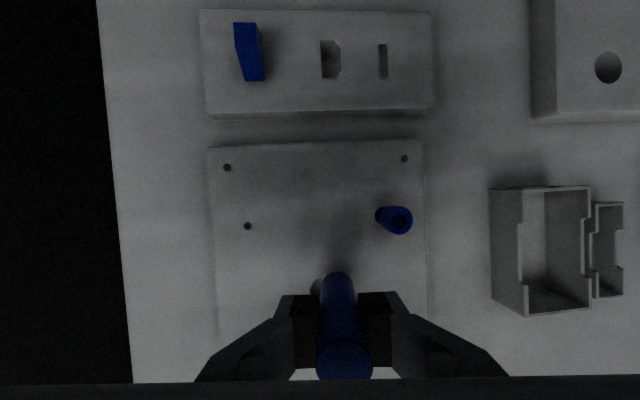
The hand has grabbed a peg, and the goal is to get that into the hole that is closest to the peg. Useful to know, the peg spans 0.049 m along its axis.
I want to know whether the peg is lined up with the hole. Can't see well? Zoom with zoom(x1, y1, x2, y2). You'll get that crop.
zoom(260, 230, 410, 380)
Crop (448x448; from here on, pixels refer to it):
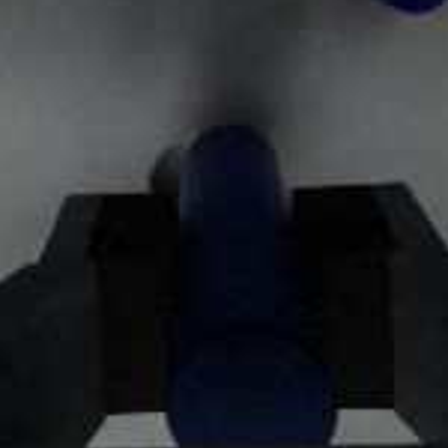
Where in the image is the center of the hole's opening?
(199, 185)
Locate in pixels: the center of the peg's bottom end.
(230, 169)
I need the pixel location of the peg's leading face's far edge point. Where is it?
(244, 214)
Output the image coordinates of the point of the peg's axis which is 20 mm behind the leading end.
(236, 235)
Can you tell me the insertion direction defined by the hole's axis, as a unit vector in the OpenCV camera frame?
[-0.09, -0.03, 1.00]
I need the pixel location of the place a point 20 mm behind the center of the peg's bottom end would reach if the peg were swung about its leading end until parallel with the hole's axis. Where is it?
(255, 233)
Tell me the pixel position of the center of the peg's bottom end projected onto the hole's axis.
(201, 196)
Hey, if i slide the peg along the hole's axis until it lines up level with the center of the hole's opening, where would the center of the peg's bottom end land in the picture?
(227, 160)
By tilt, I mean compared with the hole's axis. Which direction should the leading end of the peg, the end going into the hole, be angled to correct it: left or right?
left
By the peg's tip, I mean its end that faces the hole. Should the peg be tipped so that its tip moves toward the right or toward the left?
Its tip should move toward the left.
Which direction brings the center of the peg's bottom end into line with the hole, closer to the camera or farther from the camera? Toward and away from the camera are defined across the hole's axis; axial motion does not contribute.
farther
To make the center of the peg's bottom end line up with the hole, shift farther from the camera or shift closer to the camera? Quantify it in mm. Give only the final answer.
2.6 mm farther
